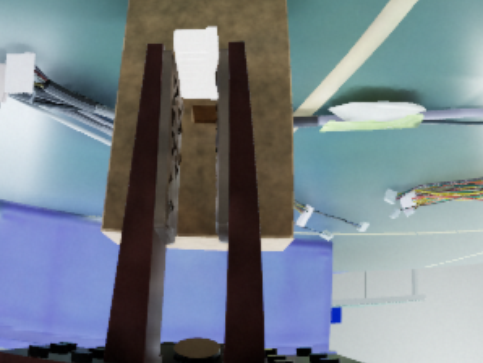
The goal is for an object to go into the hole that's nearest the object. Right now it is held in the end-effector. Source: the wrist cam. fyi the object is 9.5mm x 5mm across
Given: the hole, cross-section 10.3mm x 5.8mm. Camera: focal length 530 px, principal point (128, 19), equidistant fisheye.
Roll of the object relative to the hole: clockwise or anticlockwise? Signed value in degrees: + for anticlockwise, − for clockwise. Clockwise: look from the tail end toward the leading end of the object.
2
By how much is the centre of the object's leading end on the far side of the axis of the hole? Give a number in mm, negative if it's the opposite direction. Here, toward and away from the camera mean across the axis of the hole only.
-6
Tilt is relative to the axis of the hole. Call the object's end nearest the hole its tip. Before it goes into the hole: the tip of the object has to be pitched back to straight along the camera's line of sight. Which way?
Away from the lens
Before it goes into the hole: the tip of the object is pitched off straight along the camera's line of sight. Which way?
Toward the lens
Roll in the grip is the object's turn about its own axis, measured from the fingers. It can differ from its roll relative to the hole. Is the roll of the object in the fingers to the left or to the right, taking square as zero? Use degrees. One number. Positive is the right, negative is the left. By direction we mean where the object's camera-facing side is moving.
1
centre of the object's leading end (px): (200, 92)
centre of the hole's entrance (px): (208, 114)
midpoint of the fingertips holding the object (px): (198, 69)
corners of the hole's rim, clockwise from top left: (191, 105), (225, 105), (225, 123), (190, 122)
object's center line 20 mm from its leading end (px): (195, 36)
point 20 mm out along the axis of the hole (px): (206, 86)
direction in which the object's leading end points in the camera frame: [0.16, 0.70, 0.70]
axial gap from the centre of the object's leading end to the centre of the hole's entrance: 30 mm
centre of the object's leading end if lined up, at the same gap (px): (204, 69)
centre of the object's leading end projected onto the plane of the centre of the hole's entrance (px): (204, 133)
